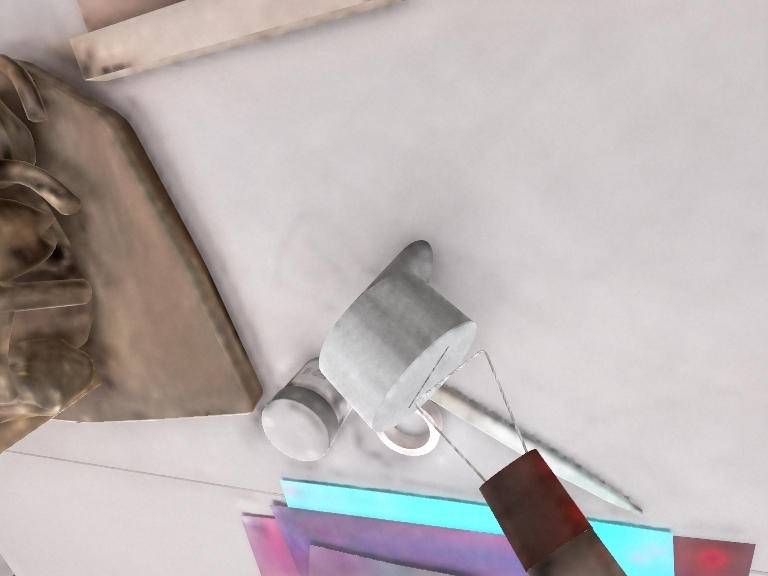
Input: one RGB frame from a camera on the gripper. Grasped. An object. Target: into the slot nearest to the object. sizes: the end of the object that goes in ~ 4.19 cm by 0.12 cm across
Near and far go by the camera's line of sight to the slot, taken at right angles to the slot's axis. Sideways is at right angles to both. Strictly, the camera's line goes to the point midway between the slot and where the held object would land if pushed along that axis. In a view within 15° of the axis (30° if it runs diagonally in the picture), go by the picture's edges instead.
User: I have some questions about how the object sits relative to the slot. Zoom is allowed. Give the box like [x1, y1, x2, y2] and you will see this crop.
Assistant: [260, 166, 670, 576]
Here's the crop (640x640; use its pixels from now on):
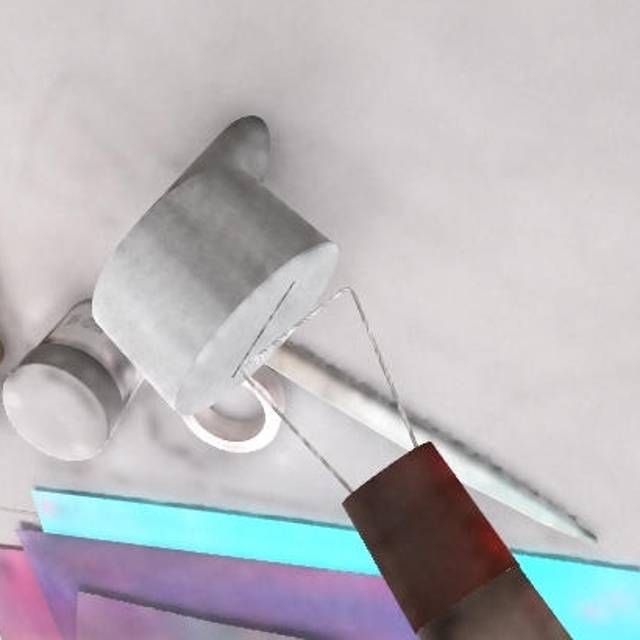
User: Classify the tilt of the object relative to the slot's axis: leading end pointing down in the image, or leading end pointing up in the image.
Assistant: up
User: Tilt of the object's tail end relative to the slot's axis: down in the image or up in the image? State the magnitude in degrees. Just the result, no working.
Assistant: down, 13°
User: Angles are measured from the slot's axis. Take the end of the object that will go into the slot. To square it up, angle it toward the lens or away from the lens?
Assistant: Toward the lens
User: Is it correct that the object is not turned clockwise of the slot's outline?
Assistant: No
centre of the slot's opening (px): (261, 332)
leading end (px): (292, 326)
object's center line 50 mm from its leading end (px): (390, 479)
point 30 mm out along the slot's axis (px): (337, 405)
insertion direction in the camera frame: [-0.67, -0.60, 0.43]
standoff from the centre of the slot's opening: 6.1 mm
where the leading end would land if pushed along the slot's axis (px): (277, 312)
